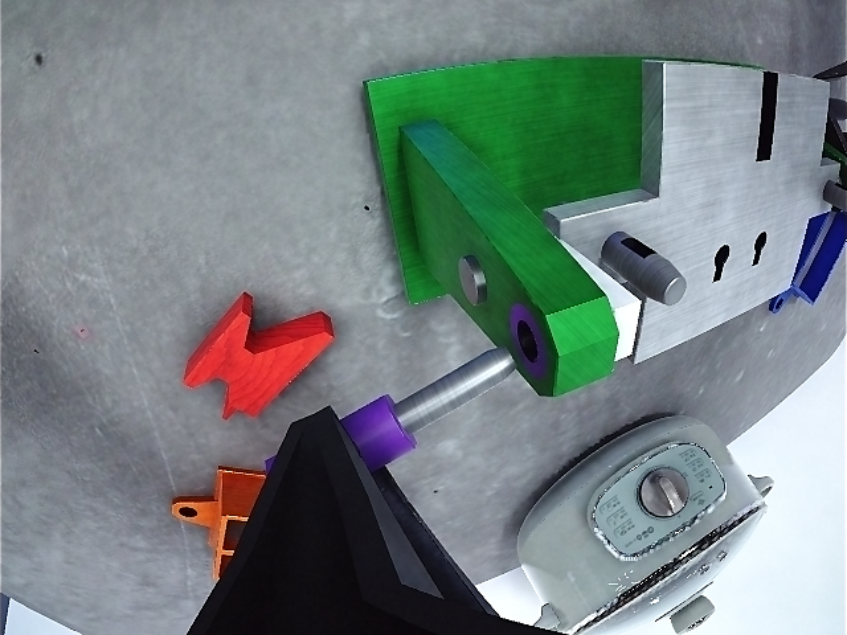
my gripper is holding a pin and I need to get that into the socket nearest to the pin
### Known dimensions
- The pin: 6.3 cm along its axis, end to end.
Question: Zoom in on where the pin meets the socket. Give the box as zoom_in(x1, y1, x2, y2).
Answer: zoom_in(330, 270, 550, 490)
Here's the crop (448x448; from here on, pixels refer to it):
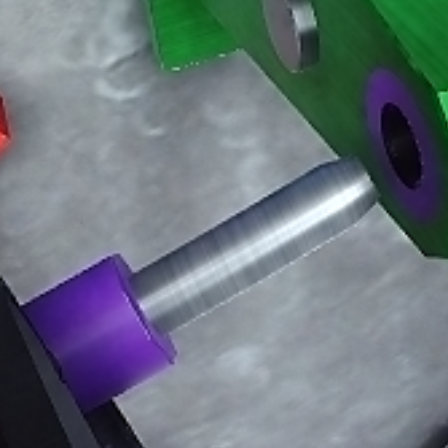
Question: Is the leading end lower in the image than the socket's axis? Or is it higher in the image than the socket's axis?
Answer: lower
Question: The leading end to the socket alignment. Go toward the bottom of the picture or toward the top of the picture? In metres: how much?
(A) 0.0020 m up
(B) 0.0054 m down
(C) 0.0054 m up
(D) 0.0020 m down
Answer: A
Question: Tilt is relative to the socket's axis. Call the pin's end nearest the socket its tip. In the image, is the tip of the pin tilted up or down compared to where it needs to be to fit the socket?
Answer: up
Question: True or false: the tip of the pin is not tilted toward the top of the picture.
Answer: False
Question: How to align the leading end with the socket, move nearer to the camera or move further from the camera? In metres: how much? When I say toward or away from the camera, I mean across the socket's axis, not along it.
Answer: 0.0027 m nearer
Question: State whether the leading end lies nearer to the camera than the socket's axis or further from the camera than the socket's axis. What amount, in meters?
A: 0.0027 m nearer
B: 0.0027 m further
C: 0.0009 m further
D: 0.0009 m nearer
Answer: B
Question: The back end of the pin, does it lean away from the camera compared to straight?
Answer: Yes
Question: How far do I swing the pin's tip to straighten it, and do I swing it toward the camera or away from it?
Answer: 8.1°, away from the camera
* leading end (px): [367, 176]
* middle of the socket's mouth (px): [401, 146]
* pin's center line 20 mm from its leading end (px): [214, 267]
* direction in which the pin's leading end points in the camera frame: [0.86, -0.50, 0.02]
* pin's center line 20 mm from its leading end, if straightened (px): [200, 232]
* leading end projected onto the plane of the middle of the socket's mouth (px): [399, 165]
